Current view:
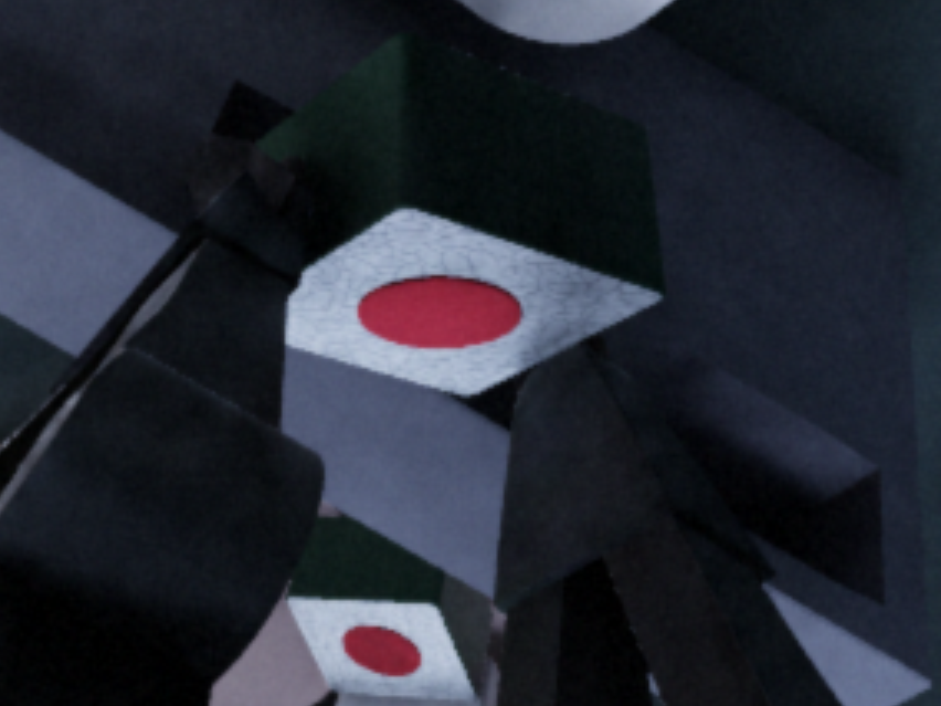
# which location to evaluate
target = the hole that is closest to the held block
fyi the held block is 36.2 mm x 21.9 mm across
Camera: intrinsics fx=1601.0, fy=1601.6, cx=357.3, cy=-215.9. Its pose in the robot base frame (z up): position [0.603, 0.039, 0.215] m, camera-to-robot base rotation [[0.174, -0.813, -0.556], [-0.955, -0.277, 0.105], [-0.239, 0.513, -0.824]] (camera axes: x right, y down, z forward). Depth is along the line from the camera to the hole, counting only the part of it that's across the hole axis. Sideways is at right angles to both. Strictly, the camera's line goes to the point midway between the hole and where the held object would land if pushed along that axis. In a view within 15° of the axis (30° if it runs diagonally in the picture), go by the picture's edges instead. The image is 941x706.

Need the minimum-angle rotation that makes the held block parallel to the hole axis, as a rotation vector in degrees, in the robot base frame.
[2, 5, 8]
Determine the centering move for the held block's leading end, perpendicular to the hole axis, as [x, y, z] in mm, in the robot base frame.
[0.9, 2.7, -18.9]
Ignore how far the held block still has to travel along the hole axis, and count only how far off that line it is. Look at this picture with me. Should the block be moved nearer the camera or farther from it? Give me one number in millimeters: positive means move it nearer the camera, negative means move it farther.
-17 mm
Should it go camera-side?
No.
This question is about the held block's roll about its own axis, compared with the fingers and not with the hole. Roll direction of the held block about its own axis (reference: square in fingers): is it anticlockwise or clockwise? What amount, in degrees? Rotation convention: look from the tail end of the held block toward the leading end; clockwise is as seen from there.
anticlockwise, 16°
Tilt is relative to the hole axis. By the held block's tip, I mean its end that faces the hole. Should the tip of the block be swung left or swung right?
It should be swung right.
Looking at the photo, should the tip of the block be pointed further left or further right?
It should be pointed further right.
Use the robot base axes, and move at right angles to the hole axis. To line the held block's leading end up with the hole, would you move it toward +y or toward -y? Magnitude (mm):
+y, 3 mm
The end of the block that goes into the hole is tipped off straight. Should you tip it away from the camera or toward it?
toward
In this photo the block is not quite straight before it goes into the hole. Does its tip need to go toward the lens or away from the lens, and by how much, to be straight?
Toward the lens, 3°
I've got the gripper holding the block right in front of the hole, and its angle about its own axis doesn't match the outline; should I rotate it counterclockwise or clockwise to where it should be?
Rotate it 19° clockwise.
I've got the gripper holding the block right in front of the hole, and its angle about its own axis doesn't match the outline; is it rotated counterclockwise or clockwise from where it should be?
It's rotated 19° counterclockwise from where it should be.
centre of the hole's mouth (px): (327, 202)
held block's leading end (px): (349, 280)
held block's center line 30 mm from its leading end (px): (500, 185)
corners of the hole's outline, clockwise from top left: (236, 76), (458, 210), (425, 338), (183, 194)
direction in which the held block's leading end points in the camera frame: [-0.56, 0.54, 0.62]
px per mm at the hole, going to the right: 7.4
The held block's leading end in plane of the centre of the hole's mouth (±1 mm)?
no
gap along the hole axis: 11 mm
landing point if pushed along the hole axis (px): (308, 322)
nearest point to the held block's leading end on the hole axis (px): (365, 159)
